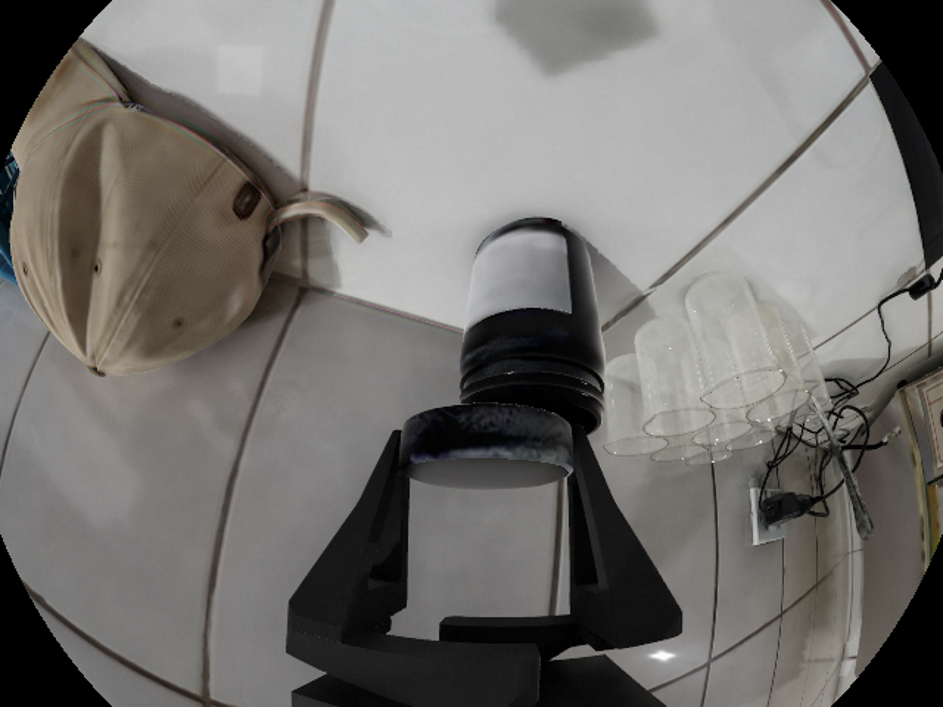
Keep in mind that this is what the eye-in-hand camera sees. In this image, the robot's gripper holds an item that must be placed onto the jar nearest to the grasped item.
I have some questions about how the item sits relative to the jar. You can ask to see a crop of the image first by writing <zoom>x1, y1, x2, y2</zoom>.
<zoom>230, 200, 640, 610</zoom>
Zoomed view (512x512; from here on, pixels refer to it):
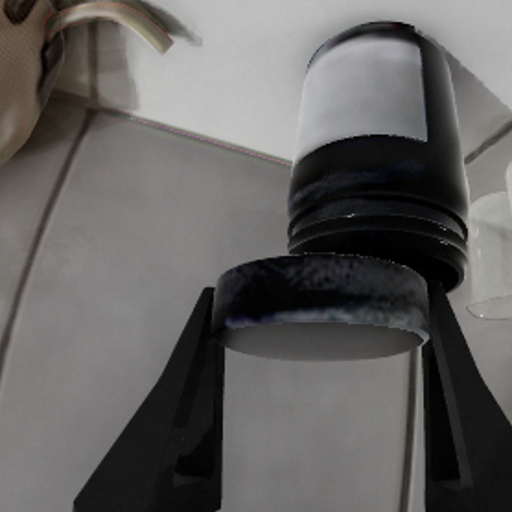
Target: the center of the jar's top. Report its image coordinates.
[376, 282]
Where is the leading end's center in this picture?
[320, 293]
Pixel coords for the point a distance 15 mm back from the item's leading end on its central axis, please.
[320, 341]
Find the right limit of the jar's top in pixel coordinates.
[463, 284]
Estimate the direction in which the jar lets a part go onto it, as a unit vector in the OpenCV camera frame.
[0.10, -0.85, 0.51]
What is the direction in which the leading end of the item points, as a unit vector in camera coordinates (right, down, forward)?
[0.03, -0.85, 0.52]
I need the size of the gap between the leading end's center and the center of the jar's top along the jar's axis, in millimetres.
6.6 mm
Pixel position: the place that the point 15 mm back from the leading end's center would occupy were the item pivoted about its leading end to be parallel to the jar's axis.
[316, 341]
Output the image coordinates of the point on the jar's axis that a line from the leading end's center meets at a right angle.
[375, 301]
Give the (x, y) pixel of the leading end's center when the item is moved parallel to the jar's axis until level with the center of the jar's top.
[322, 274]
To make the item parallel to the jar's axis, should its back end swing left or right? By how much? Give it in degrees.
Left, 4°
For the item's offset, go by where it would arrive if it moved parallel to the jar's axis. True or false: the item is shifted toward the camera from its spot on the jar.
True
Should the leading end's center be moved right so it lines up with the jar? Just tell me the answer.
Yes
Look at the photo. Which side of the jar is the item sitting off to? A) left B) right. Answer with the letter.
A
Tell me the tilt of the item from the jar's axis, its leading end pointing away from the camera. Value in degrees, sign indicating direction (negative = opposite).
0
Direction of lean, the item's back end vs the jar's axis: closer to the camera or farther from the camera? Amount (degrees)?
0°
